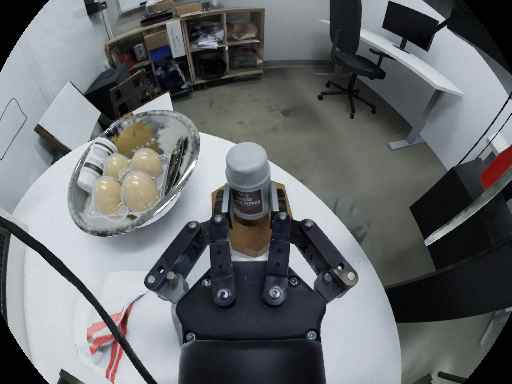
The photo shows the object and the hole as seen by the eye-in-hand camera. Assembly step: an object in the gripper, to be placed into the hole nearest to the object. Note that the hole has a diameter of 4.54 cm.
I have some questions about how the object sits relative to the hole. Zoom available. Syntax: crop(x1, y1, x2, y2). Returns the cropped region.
crop(190, 130, 320, 260)
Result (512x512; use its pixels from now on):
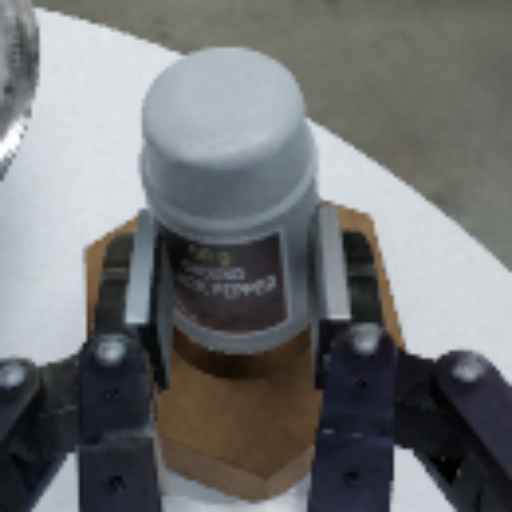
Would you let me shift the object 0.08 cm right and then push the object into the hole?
Not yet. That move goes the wrong way. Tilt the object's back end 4 deg right, pivoting on its lower end. Shift the object 0.08 cm left. Then slide it straight in.
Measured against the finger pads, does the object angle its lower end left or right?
right
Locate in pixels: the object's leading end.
(243, 278)
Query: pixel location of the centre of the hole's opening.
(240, 304)
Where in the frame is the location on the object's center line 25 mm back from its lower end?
(236, 225)
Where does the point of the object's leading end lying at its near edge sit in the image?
(243, 355)
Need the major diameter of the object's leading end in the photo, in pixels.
167
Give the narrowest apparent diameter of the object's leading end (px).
144
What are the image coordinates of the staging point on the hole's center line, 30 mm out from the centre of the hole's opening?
(240, 248)
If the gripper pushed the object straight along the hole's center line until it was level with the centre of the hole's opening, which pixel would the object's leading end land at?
(243, 304)
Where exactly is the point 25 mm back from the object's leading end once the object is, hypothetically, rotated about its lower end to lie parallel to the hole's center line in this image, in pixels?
(243, 226)
